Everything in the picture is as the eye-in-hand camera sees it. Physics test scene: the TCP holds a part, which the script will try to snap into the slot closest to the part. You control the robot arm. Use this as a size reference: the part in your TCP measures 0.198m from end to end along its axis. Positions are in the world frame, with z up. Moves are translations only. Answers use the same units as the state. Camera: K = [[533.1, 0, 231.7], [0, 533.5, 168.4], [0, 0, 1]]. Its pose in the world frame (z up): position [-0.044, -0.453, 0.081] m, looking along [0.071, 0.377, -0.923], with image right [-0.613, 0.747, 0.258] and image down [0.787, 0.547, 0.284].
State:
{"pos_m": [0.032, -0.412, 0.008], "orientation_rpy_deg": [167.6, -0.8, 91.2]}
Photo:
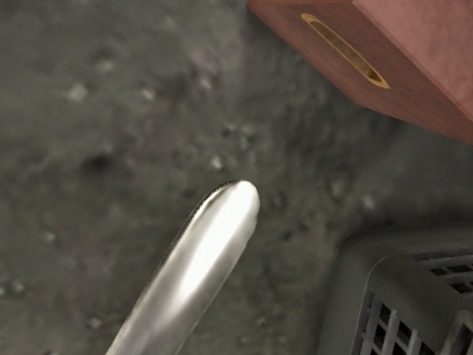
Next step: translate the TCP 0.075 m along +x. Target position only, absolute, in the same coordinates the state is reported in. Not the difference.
[0.107, -0.412, 0.008]
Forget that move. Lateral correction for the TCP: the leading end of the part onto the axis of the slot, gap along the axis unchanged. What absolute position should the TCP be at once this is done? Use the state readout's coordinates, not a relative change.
[0.032, -0.412, 0.006]
